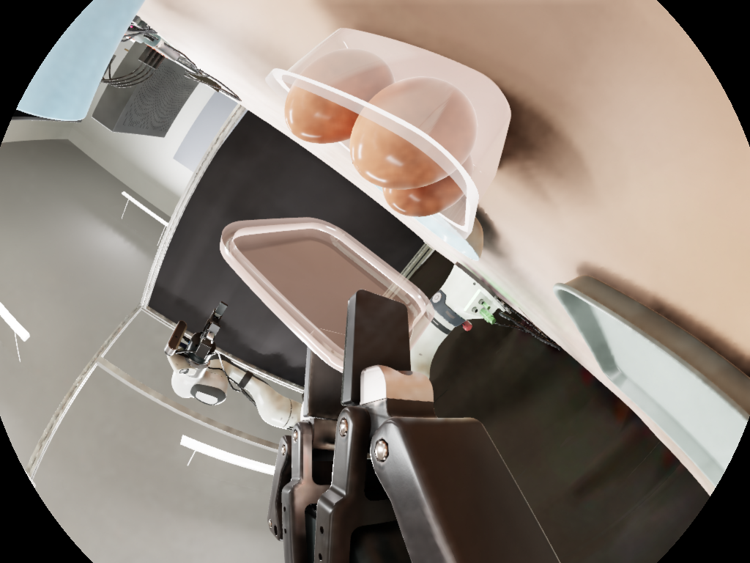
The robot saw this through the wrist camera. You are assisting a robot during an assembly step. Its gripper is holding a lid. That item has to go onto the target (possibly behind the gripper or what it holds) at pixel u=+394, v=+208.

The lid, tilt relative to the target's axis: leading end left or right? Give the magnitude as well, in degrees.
7° left
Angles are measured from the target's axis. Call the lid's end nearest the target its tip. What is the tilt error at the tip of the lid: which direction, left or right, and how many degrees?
Left, 7°
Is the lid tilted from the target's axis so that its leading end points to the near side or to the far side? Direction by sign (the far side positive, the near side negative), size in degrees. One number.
-13
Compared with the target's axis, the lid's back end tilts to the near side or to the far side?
Far side
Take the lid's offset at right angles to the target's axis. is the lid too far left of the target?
yes
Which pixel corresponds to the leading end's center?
(341, 271)
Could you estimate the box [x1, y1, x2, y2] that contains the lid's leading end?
[204, 216, 441, 394]
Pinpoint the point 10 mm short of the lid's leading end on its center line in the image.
(332, 285)
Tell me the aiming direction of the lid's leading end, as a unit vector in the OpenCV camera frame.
[0.50, -0.76, -0.41]
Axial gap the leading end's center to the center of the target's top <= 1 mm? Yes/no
No
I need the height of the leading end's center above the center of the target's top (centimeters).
4.1
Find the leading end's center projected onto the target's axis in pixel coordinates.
(343, 273)
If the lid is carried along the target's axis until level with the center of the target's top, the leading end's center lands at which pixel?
(391, 206)
